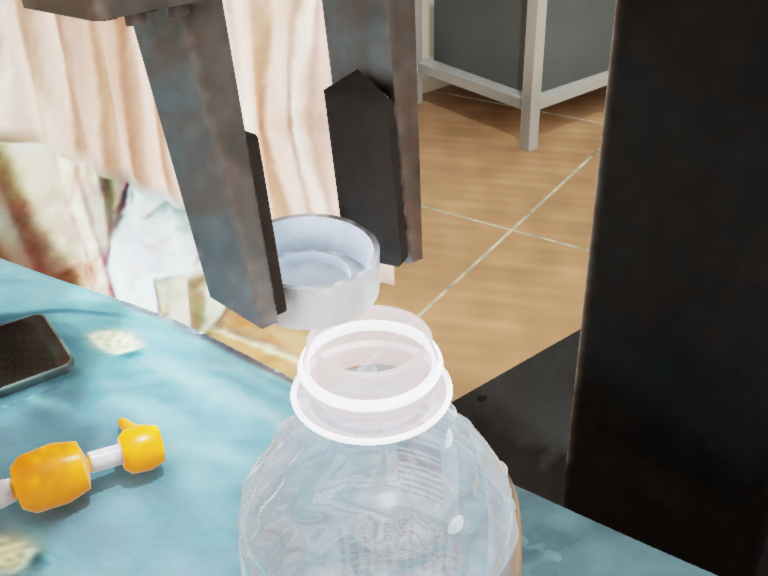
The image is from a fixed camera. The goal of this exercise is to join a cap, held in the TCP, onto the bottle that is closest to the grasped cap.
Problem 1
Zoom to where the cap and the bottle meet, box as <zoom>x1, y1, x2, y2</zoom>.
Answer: <zoom>130, 130, 480, 480</zoom>
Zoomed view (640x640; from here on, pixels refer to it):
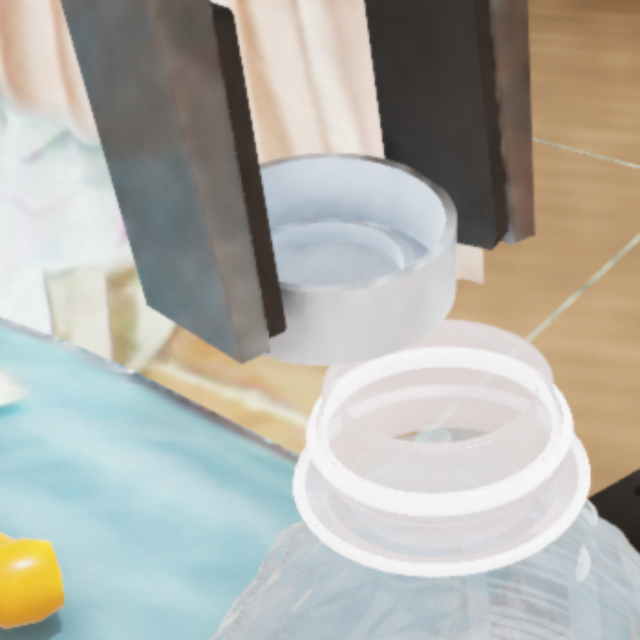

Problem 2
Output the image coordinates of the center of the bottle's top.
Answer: (437, 382)

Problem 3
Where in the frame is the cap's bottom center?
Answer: (329, 293)

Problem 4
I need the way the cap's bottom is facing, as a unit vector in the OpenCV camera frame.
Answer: [-0.02, 0.82, 0.57]

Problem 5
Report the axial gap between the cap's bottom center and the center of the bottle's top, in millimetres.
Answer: 5.3 mm

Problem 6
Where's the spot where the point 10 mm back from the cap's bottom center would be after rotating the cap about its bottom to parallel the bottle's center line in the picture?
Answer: (324, 229)

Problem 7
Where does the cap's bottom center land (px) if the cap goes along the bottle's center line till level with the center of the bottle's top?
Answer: (332, 325)

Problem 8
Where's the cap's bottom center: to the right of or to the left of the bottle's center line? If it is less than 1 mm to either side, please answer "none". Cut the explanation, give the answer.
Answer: left

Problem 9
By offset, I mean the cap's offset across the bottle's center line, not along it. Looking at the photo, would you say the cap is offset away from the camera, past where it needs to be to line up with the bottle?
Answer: Yes

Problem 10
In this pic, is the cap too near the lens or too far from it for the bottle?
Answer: Too far

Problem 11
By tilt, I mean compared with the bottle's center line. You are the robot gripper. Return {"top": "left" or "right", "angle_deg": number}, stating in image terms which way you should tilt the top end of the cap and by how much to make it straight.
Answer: {"top": "left", "angle_deg": 2}

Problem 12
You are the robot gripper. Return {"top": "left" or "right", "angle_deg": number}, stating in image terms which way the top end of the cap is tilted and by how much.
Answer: {"top": "right", "angle_deg": 2}

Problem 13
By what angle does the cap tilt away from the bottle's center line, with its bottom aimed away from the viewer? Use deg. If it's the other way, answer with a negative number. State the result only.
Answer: 3

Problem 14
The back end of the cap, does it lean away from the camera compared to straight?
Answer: No
